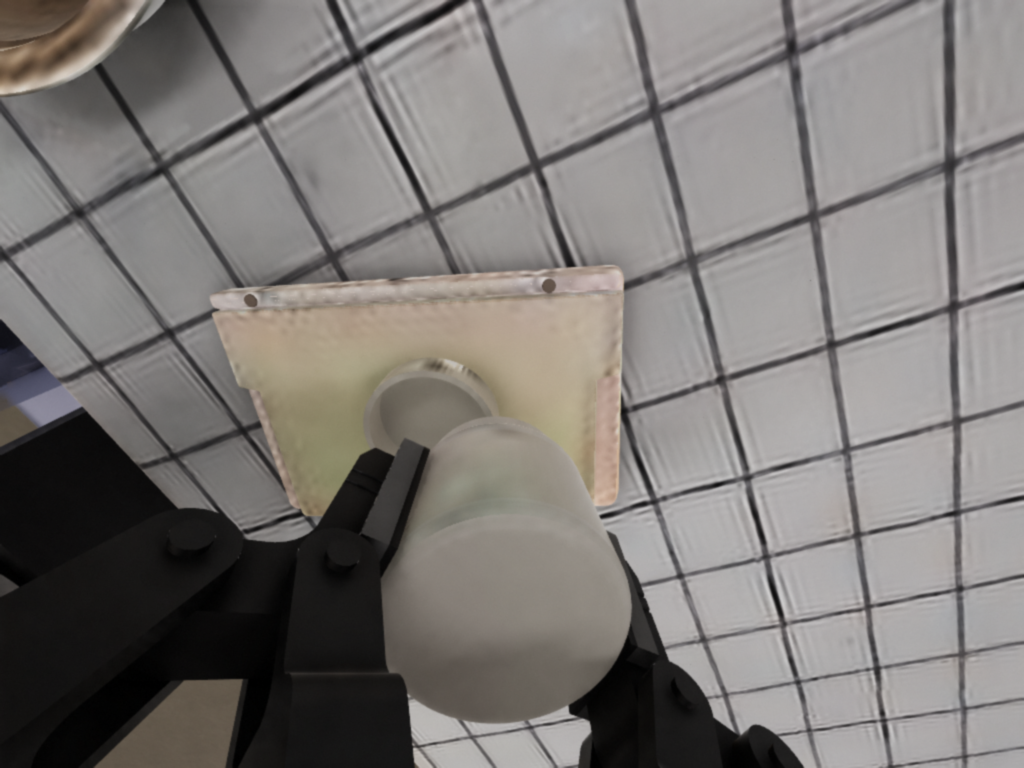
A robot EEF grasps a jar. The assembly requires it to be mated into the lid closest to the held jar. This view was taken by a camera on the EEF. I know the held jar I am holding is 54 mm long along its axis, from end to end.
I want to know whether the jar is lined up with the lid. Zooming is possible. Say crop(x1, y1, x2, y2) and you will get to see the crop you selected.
crop(250, 258, 760, 768)
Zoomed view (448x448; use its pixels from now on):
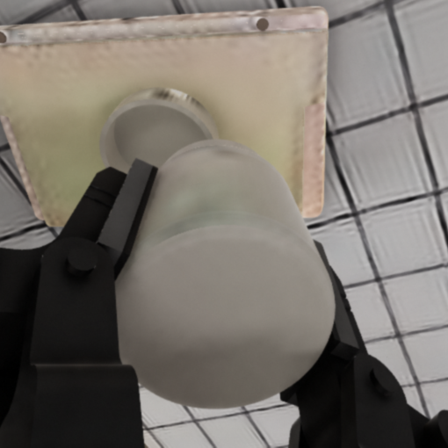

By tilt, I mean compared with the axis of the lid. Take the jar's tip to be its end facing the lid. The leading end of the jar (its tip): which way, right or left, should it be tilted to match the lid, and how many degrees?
Right, 4°

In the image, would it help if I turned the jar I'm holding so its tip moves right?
Yes

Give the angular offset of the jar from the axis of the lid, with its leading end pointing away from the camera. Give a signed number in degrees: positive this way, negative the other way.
+11

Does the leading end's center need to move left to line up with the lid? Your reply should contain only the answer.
yes

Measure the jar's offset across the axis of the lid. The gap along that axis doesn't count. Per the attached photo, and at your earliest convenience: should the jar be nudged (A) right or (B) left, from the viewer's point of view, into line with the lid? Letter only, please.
B
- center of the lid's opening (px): (157, 153)
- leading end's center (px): (215, 197)
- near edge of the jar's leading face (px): (232, 141)
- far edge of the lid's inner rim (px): (147, 195)
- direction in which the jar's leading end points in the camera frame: [-0.07, -0.27, 0.96]
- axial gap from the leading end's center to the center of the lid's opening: 25.5 mm
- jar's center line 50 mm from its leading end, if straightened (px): (194, 339)
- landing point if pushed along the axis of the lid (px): (221, 157)
